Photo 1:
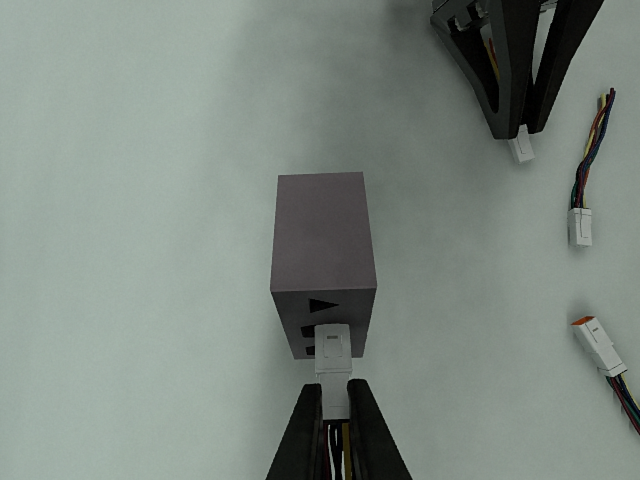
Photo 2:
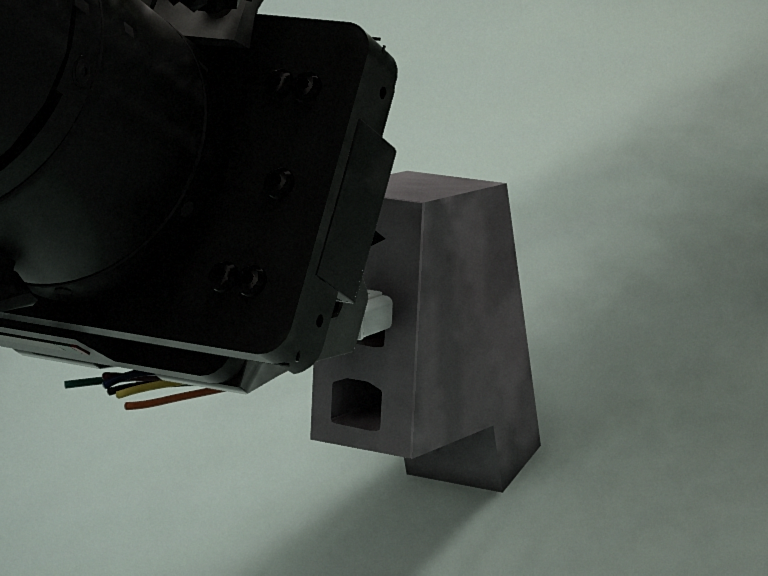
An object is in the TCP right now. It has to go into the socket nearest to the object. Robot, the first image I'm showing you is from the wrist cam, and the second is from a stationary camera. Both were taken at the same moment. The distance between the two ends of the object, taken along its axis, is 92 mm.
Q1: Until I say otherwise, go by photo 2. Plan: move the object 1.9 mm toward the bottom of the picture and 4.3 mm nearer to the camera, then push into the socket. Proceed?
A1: Not yet. That move goes the wrong way. Shift the object 1.9 mm toward the bottom of the picture and 4.3 mm further from the camera. Then push it straight in.
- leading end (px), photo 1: (331, 328)
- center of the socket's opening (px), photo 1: (322, 331)
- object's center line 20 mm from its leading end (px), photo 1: (335, 396)
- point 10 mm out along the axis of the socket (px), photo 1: (322, 362)
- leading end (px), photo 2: (371, 308)
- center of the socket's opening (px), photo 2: (360, 320)
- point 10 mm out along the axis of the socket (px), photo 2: (338, 327)
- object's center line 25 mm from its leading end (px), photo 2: (316, 326)
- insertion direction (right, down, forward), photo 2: [0.49, -0.14, 0.86]
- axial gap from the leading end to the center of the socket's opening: 0.4 mm
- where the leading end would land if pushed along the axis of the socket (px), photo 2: (372, 308)
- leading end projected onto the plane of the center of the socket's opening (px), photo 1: (331, 327)
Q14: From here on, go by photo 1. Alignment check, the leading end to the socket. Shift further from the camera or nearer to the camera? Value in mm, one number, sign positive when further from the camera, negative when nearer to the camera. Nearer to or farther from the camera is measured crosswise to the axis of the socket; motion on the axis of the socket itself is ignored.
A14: +3.4
